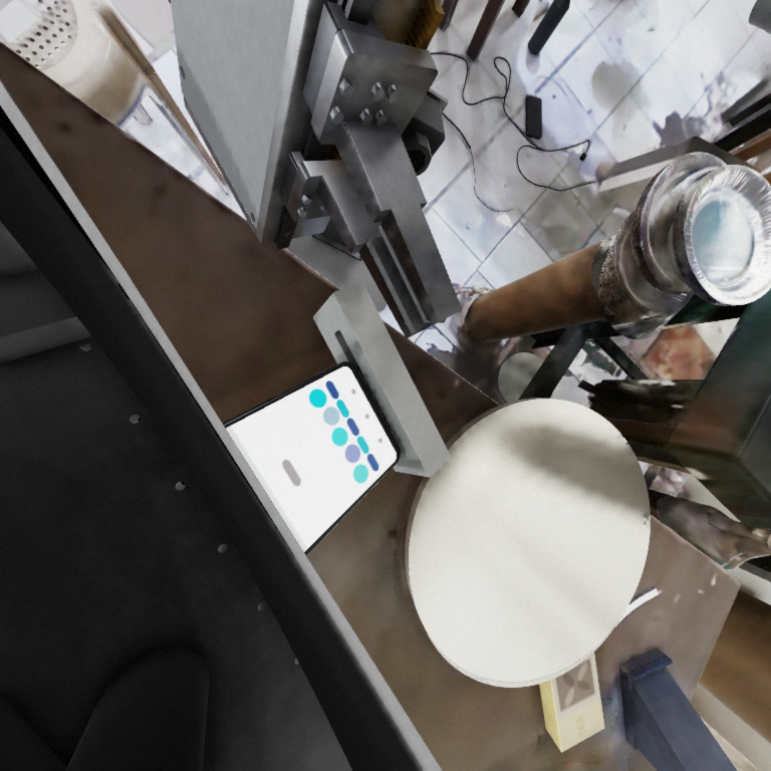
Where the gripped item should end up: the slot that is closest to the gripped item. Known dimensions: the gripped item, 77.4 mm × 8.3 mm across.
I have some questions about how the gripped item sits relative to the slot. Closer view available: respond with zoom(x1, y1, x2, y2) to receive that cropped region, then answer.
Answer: zoom(190, 240, 490, 540)
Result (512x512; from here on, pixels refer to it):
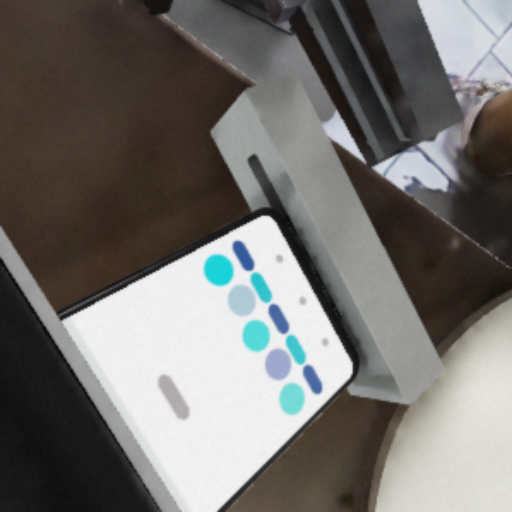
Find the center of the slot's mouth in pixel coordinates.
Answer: [296, 242]
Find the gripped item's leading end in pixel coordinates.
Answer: [317, 287]
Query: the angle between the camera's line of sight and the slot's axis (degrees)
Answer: 61°
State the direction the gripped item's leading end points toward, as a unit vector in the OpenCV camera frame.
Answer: [0.62, -0.43, 0.66]
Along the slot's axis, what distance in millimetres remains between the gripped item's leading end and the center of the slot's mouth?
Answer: 3.6 mm
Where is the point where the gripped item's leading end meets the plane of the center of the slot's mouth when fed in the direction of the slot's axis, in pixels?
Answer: [323, 283]
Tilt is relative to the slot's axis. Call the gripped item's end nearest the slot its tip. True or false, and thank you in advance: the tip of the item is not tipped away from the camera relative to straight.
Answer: False
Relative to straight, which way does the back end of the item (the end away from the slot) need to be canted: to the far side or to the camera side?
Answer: Far side
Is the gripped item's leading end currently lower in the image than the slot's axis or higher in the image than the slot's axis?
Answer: Lower
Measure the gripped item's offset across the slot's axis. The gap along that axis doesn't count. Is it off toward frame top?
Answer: No
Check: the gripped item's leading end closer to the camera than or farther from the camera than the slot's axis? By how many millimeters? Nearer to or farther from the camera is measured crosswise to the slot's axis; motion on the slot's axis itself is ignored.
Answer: Closer, 1.9 mm
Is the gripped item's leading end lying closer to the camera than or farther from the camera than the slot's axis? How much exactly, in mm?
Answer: Closer, 1.9 mm
